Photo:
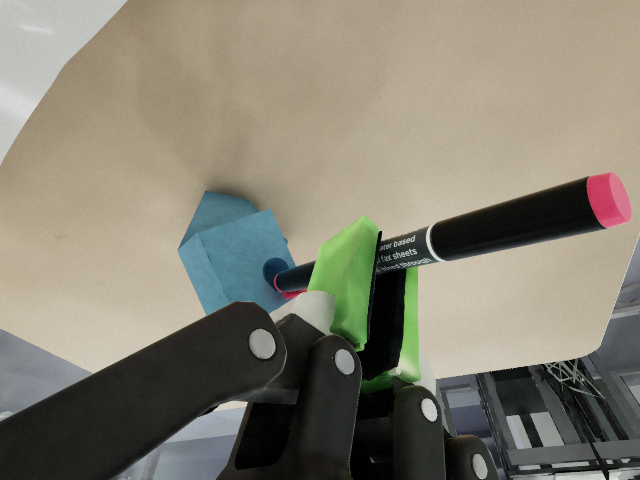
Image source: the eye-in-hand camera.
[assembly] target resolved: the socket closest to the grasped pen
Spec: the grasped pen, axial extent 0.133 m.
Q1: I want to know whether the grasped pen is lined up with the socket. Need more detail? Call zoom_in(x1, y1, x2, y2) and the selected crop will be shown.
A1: zoom_in(240, 230, 340, 330)
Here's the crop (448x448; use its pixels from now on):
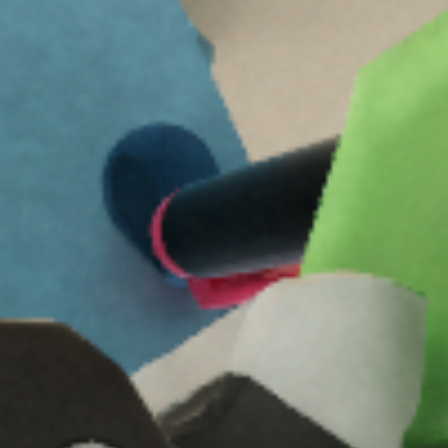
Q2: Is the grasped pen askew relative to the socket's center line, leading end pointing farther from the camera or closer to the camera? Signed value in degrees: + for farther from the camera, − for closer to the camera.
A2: 4
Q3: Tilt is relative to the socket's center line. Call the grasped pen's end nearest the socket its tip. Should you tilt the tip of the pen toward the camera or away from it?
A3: toward
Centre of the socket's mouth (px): (170, 201)
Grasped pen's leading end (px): (196, 247)
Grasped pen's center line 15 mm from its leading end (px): (258, 232)
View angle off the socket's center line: 30°
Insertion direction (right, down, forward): [-0.58, 0.24, 0.78]
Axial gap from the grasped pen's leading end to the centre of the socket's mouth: 2 mm
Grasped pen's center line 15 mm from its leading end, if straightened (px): (265, 228)
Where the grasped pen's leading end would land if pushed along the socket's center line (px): (186, 249)
